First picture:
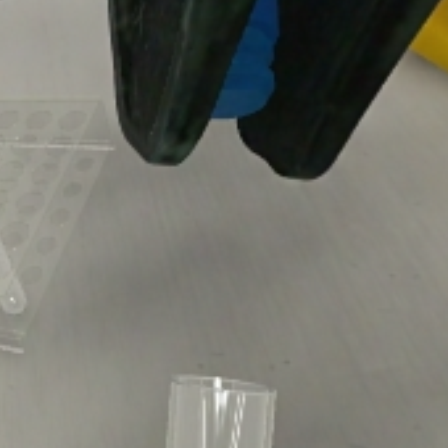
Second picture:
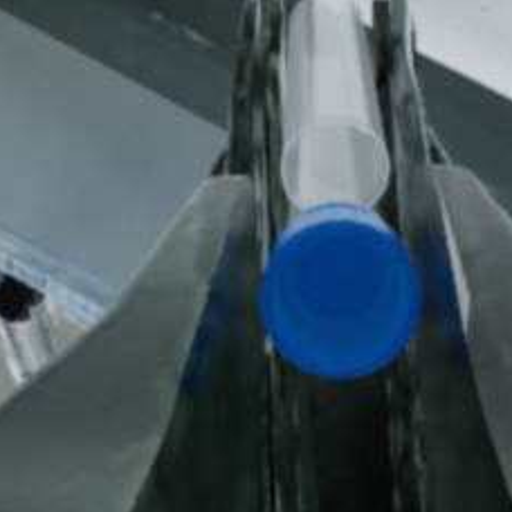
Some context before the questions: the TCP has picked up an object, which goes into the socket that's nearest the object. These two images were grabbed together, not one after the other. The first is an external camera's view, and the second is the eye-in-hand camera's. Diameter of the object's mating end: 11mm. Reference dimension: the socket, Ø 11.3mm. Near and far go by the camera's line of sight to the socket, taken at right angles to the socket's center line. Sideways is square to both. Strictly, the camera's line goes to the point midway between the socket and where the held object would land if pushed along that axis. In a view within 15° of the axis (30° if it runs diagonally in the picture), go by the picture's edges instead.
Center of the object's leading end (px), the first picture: (227, 104)
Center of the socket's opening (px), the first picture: (222, 383)
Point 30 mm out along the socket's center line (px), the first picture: (240, 141)
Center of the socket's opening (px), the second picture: (335, 168)
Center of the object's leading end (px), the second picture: (337, 259)
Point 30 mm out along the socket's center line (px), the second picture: (341, 267)
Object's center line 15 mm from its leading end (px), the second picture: (340, 295)
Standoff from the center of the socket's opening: 35.2 mm
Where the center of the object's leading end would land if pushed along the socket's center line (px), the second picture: (331, 144)
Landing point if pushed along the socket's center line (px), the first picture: (206, 379)
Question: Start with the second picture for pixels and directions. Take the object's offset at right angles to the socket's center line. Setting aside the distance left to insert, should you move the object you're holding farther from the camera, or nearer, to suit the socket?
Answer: Farther
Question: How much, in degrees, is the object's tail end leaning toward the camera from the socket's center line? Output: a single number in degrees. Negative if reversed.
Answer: 10
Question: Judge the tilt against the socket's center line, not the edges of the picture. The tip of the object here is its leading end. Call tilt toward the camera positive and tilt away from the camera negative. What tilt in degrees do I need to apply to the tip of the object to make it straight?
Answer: +10°
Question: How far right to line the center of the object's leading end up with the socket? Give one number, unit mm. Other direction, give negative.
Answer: 0.3
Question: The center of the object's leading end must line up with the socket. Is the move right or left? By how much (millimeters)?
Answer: Right, 0.3 mm
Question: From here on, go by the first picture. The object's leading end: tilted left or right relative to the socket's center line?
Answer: Right
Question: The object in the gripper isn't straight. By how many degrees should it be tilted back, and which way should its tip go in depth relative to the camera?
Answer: 8°, tip away from the camera
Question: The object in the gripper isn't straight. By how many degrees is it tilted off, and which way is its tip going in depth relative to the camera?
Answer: 8°, tip toward the camera
